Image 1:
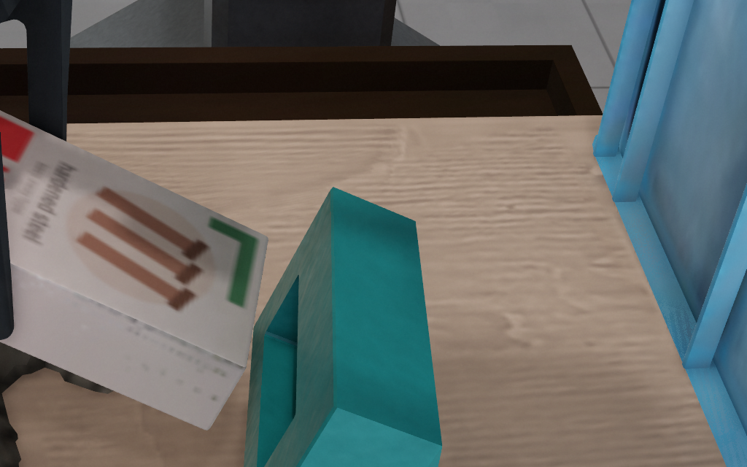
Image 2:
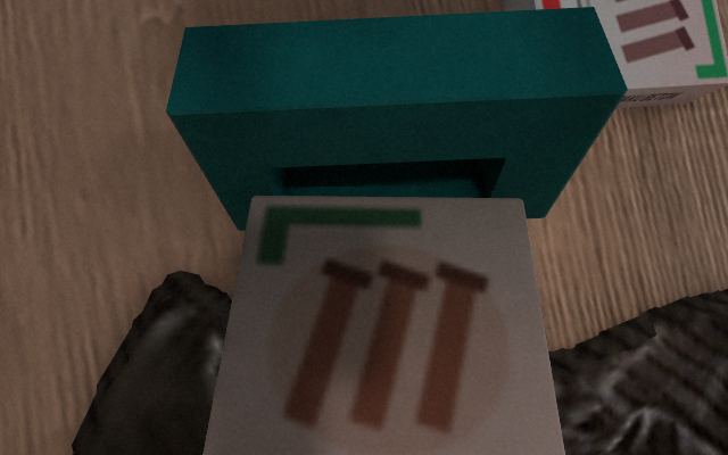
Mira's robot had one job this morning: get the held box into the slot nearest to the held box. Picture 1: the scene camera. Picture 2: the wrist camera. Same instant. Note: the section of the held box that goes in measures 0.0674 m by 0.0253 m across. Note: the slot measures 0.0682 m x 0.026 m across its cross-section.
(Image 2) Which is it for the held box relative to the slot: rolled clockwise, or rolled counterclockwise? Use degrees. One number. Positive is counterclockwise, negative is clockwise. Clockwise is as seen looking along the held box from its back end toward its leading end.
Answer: -0.3
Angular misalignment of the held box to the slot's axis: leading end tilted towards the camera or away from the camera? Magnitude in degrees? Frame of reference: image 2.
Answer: 1.1 degrees away
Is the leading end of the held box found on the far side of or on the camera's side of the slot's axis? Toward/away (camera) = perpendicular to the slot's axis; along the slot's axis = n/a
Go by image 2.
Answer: camera's side
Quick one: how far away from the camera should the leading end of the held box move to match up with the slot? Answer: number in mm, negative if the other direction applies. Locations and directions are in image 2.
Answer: 9.0
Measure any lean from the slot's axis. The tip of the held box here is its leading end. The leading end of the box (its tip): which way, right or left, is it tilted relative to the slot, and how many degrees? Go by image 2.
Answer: Right, 3.3°
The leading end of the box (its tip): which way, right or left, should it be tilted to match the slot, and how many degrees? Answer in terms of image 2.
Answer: Left, 3.3°
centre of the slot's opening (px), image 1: x=278, y=370
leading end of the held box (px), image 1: x=241, y=328
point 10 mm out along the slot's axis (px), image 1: x=247, y=359
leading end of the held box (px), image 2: x=384, y=220
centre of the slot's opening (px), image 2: x=383, y=188
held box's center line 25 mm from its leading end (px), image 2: x=384, y=309
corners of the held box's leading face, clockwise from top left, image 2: x=250, y=193, x=524, y=196, x=500, y=243, x=271, y=239
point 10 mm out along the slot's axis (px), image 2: x=385, y=217
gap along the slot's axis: 16.0 mm
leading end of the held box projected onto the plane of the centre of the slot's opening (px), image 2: x=382, y=171
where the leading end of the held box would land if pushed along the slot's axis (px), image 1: x=291, y=347
